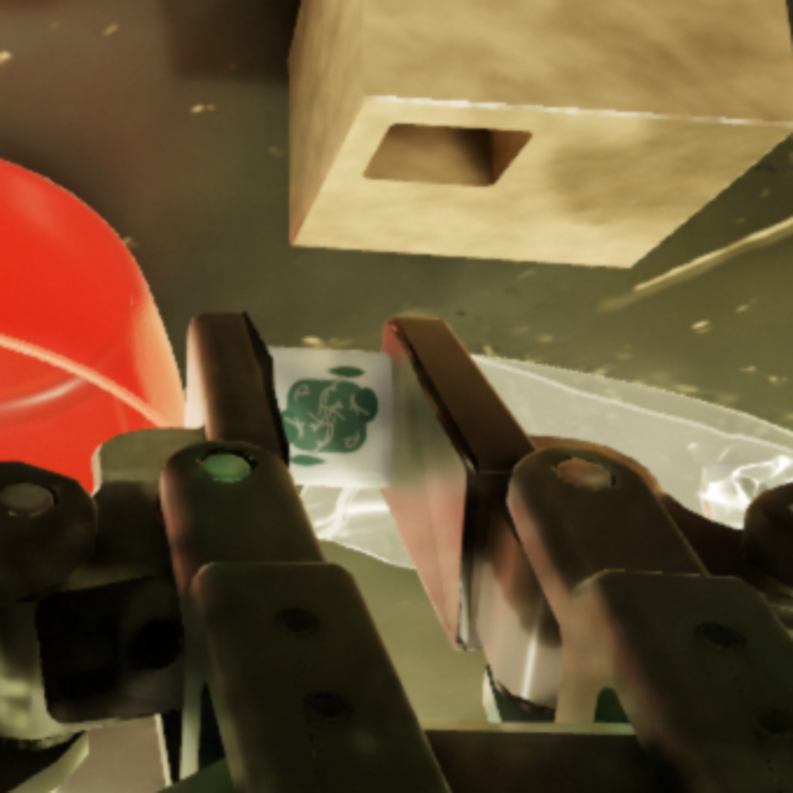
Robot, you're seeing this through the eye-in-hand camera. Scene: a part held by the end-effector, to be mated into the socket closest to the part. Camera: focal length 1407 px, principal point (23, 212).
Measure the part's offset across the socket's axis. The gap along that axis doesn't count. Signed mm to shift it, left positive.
-16 mm
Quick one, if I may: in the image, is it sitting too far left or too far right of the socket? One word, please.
left
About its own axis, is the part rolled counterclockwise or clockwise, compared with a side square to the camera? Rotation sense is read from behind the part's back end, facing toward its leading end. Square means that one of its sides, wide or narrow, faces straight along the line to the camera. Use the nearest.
clockwise
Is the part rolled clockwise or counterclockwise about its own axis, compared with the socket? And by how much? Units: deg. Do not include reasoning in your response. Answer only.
0 deg
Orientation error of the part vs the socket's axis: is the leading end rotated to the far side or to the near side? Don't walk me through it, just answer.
near side
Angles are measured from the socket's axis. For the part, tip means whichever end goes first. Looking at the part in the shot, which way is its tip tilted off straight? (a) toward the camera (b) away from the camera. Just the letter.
a
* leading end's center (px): (314, 354)
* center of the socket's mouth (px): (444, 156)
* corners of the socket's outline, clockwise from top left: (391, 122), (536, 131), (492, 187), (359, 178)
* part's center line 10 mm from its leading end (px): (312, 436)
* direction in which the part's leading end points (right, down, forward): [0.05, -0.98, 0.19]
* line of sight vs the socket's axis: 66 deg
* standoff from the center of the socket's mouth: 26 mm
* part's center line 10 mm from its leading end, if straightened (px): (314, 434)
